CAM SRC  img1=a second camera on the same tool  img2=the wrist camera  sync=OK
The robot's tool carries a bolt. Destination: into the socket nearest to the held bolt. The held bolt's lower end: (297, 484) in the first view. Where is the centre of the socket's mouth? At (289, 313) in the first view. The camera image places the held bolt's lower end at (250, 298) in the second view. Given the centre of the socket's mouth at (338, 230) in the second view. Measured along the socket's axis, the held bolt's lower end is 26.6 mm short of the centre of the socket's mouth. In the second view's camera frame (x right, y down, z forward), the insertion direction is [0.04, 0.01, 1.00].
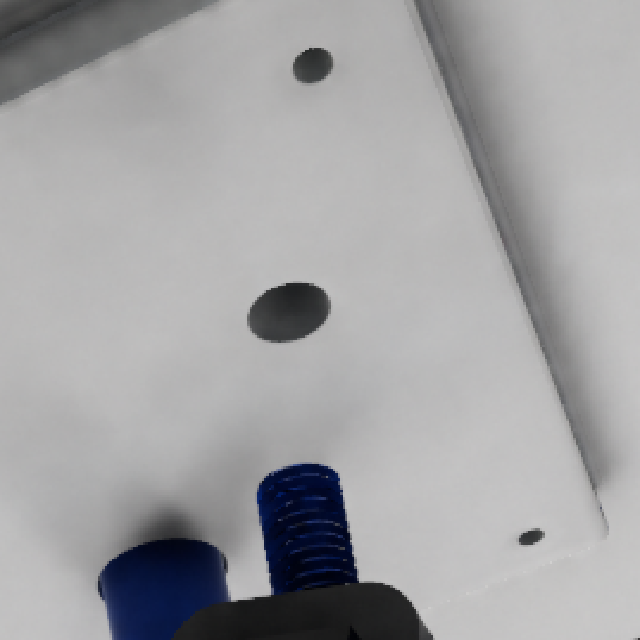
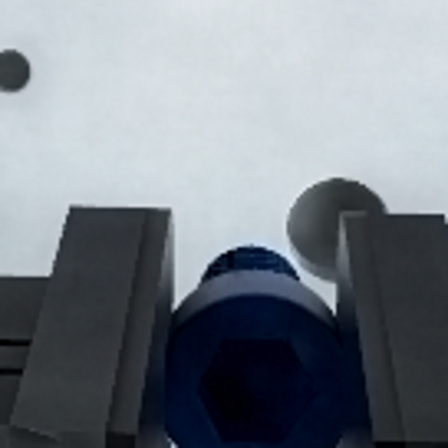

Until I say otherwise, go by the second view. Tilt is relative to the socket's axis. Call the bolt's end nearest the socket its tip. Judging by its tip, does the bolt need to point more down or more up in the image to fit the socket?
down
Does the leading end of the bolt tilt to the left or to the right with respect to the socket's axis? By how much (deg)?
Left, 1°
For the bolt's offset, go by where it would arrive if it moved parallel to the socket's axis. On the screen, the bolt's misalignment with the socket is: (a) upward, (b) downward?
(b) downward
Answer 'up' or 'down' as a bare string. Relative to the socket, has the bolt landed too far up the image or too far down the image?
down
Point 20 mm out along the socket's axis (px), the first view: (331, 461)
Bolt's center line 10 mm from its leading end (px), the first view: (313, 574)
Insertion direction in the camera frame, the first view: [-0.20, -0.84, 0.50]
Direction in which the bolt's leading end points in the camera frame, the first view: [-0.13, -0.87, 0.48]
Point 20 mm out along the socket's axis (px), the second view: (348, 258)
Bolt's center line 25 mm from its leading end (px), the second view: (254, 379)
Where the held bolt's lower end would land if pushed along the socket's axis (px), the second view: (249, 255)
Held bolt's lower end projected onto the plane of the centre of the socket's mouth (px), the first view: (242, 279)
